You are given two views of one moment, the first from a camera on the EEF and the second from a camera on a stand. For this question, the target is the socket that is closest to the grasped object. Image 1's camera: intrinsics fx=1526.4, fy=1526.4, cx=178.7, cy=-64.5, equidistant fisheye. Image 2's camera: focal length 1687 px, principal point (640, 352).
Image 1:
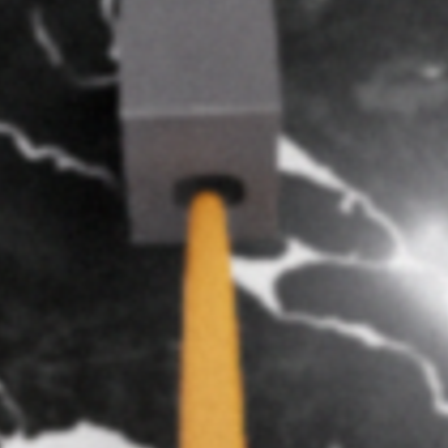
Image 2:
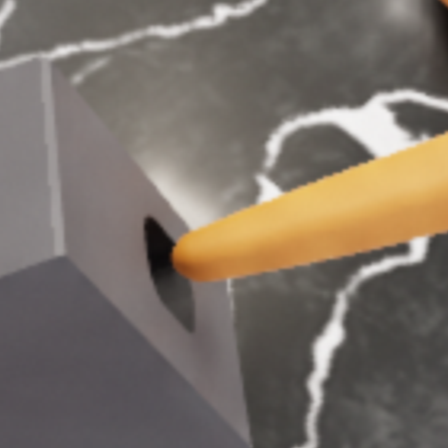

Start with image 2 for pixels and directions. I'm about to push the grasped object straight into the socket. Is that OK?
Not yet. Tilt the grasped object's back end 2.7 degrees up in the image and 2.2 degrees towards the camera, pivoting on its leading end. Shift the grasped object 1.3 mm away from the camera. Then guide it straight in.
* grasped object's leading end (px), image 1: (206, 193)
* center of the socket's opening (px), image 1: (208, 193)
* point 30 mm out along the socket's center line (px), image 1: (216, 401)
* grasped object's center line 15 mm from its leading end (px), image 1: (208, 297)
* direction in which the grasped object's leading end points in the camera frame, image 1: [-0.01, -0.79, 0.62]
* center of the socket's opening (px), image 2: (171, 274)
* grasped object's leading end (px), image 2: (173, 264)
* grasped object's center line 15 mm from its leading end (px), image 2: (347, 210)
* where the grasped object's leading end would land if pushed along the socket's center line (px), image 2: (163, 268)
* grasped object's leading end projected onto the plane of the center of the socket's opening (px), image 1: (206, 187)
